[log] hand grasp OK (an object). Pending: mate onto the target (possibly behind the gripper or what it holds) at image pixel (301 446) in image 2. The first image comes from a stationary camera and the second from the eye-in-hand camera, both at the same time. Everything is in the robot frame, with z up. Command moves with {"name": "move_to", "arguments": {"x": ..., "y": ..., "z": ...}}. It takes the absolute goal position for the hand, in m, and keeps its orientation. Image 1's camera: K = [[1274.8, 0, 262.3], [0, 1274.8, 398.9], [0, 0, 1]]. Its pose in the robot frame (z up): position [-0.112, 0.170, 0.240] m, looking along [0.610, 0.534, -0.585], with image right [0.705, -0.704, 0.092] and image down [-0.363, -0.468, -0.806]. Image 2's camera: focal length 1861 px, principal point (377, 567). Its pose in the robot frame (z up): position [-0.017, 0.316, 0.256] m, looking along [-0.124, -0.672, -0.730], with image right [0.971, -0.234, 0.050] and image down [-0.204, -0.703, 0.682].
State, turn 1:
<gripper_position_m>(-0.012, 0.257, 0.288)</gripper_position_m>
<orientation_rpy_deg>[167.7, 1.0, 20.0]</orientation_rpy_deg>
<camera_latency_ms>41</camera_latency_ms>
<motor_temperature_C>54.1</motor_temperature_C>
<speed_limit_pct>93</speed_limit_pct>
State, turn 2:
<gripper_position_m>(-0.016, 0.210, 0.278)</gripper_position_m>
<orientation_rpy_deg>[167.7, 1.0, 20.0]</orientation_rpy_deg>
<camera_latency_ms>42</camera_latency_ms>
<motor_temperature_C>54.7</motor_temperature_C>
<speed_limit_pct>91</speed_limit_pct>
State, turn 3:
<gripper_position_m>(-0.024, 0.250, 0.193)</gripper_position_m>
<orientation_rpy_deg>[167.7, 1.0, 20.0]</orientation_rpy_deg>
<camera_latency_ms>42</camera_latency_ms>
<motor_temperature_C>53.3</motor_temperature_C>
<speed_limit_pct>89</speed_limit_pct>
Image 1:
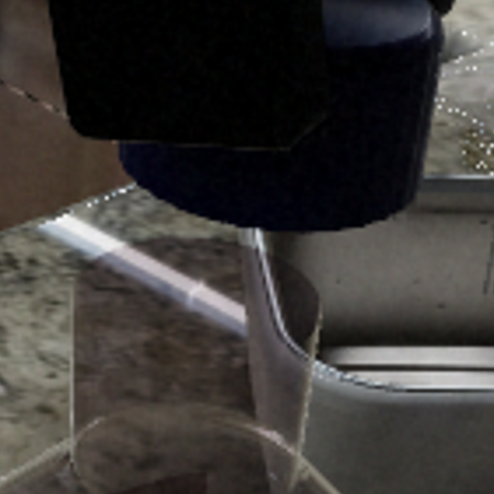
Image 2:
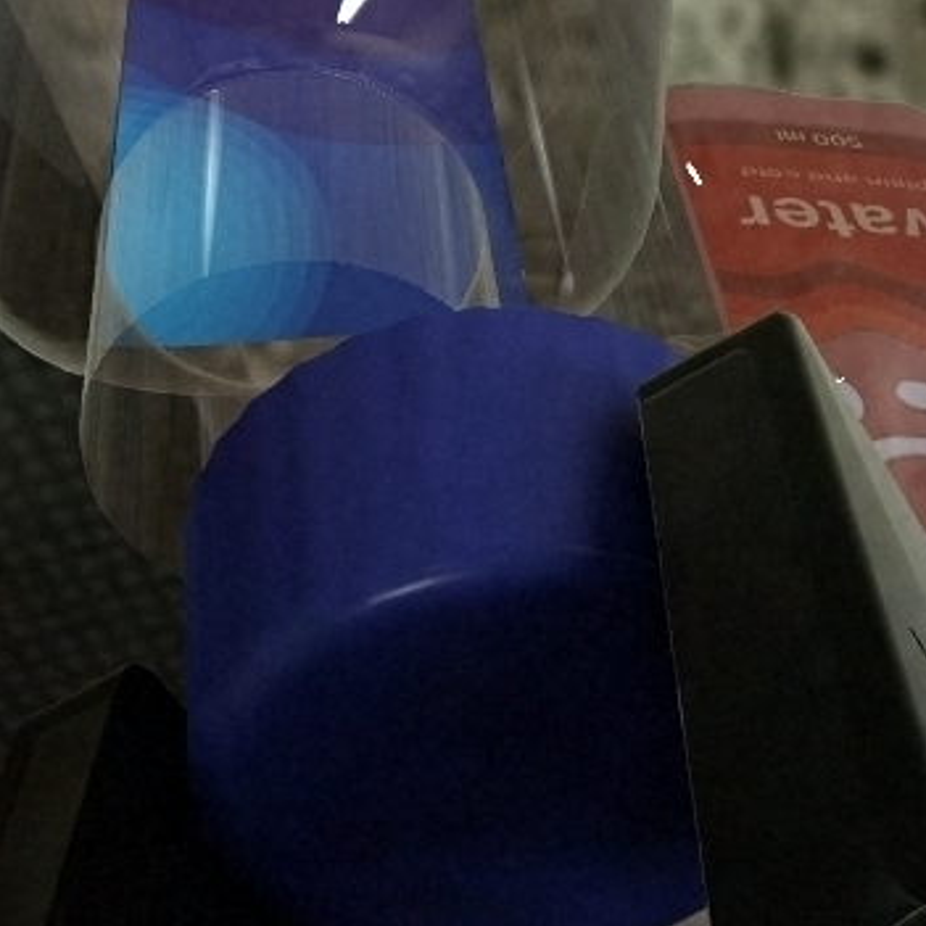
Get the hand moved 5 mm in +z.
{"name": "move_to", "arguments": {"x": -0.024, "y": 0.250, "z": 0.198}}

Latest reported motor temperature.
53.3 C
